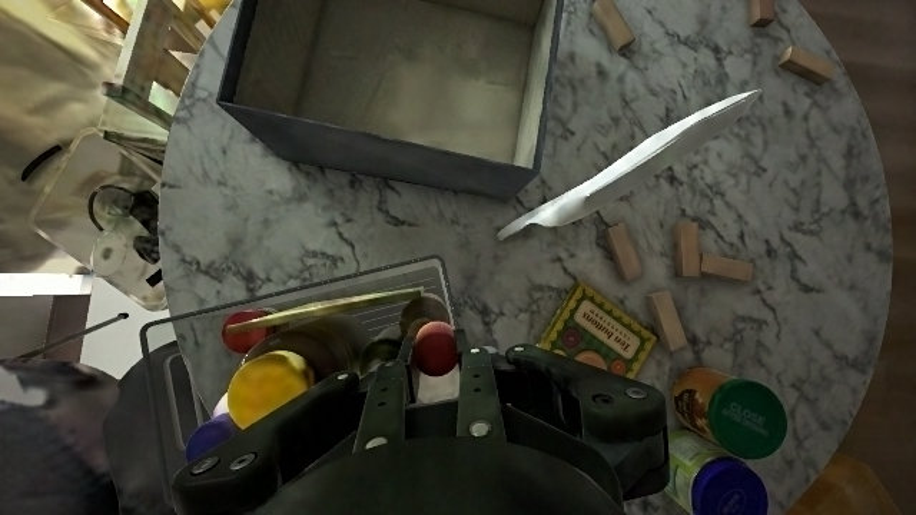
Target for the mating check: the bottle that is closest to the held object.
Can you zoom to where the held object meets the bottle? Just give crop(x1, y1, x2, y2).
crop(360, 250, 510, 400)
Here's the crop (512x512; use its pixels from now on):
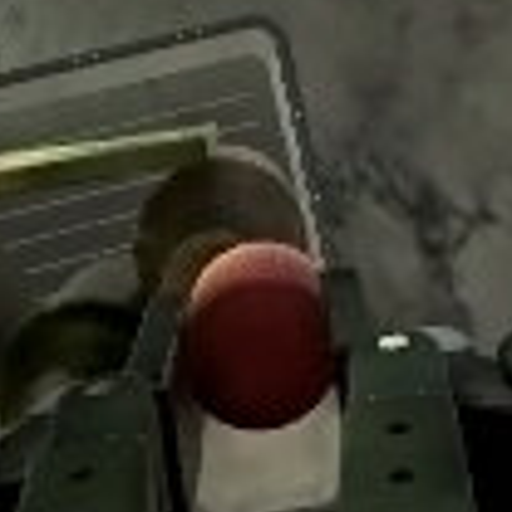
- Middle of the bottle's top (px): [212, 297]

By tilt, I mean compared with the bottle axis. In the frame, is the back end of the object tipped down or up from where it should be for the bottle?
down

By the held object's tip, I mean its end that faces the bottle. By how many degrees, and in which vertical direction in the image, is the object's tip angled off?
9° up

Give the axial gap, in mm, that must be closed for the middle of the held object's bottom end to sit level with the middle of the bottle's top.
Unclear from nearly end-on: probably 13 to 35 mm. A side view would help.
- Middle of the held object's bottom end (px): [260, 312]

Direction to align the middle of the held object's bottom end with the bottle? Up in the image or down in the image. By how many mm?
2.5 mm down

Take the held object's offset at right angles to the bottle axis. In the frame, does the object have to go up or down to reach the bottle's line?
It has to go down in the frame.
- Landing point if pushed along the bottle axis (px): [259, 283]
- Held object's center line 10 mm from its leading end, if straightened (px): [261, 324]

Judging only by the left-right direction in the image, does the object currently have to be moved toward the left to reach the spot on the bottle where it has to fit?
Yes

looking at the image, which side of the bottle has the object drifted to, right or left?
right
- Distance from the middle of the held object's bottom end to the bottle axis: 9.6 mm
